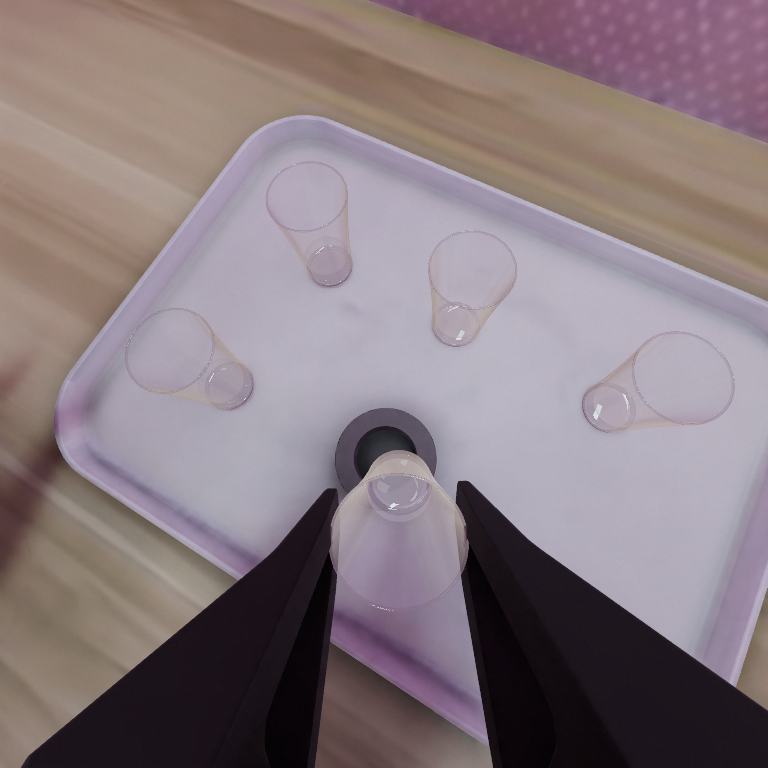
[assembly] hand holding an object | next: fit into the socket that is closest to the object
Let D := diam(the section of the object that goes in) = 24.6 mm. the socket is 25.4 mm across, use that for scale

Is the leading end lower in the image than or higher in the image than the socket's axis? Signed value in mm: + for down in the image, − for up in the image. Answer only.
9.3
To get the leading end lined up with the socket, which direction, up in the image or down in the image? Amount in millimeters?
9.3 mm up
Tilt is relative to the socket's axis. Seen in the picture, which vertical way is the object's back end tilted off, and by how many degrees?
Down, 16°
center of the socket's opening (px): (385, 457)
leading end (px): (399, 481)
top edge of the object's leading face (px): (398, 449)
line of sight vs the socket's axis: 5°
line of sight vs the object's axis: 15°
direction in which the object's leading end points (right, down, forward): [0.05, -0.03, 1.00]
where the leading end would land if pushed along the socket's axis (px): (399, 481)
